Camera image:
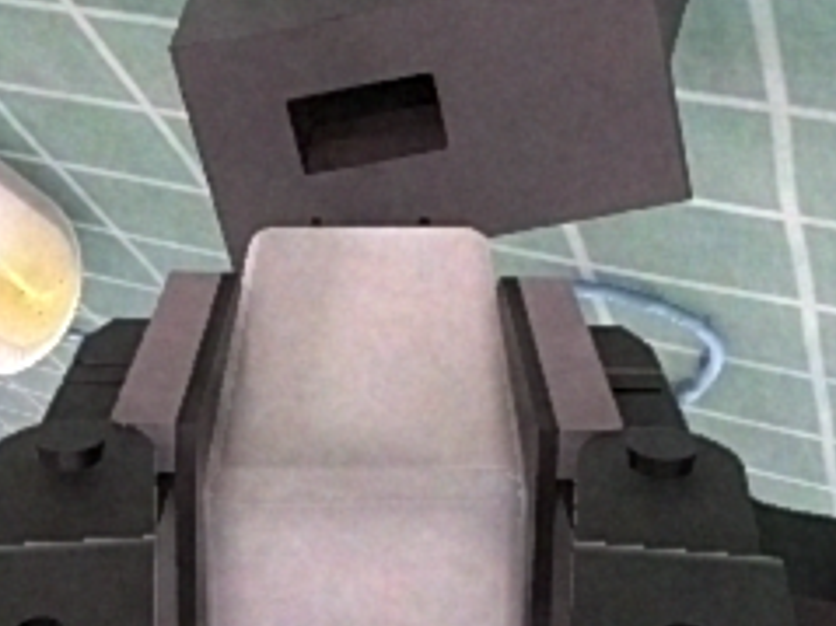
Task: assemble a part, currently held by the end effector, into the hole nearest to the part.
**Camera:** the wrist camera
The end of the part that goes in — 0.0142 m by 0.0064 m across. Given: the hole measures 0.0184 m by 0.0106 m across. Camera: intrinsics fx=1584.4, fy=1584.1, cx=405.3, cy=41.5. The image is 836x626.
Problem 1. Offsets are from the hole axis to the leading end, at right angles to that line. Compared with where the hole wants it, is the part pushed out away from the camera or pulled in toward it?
Pushed out
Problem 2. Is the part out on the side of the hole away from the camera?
Yes
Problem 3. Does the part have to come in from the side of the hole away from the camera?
Yes
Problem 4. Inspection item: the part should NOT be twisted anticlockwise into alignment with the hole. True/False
False
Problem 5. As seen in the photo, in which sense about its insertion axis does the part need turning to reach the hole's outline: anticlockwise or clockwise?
anticlockwise
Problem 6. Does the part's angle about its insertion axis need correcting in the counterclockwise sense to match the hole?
Yes.
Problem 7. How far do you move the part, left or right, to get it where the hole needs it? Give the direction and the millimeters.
1 mm left
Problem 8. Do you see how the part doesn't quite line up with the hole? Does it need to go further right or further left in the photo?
It needs to go further left.
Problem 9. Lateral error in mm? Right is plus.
1 mm
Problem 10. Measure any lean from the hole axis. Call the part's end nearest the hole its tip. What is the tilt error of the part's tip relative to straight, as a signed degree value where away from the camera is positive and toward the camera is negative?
+5°
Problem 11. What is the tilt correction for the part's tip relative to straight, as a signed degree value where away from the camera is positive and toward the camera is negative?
-5°
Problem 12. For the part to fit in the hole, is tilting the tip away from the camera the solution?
No
